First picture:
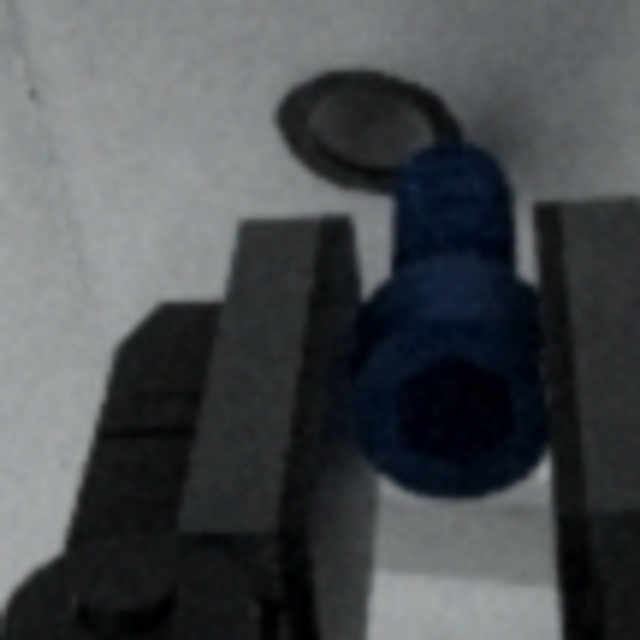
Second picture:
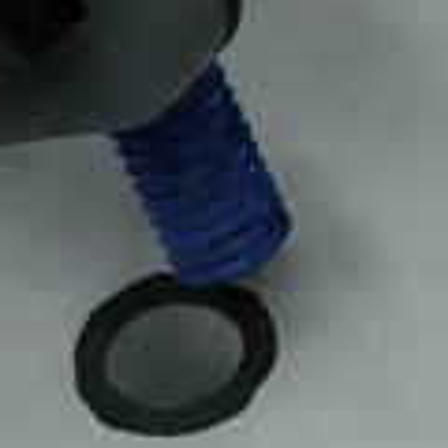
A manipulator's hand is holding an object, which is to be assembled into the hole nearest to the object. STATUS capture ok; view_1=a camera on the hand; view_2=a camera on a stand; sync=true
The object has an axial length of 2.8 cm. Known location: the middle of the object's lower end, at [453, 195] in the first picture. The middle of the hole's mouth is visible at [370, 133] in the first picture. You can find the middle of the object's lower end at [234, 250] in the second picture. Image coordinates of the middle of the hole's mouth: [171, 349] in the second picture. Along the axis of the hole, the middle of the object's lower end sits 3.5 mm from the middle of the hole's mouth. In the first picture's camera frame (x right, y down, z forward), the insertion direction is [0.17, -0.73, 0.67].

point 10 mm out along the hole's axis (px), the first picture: [345, 243]
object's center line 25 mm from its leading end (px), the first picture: [451, 381]
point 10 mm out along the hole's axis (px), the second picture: [140, 239]
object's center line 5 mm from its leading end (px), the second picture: [201, 183]
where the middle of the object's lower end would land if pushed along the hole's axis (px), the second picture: [242, 287]
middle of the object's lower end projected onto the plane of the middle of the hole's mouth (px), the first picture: [460, 157]
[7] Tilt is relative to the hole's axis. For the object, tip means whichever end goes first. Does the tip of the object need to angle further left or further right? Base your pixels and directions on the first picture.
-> Further right
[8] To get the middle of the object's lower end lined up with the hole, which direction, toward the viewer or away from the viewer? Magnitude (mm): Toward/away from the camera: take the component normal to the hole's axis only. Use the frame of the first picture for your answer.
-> toward, 0.5 mm
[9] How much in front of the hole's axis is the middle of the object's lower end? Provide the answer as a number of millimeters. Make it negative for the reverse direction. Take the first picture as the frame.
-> -0.5
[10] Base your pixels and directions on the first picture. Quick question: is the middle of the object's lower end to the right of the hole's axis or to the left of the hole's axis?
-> right
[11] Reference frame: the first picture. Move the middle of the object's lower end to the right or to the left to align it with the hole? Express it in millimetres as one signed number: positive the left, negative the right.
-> +6.4
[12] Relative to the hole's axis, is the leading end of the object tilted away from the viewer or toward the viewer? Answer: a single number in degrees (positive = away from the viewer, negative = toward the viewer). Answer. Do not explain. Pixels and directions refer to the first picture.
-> +23
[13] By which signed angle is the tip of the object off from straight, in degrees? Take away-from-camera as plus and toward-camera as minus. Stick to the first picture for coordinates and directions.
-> +23°
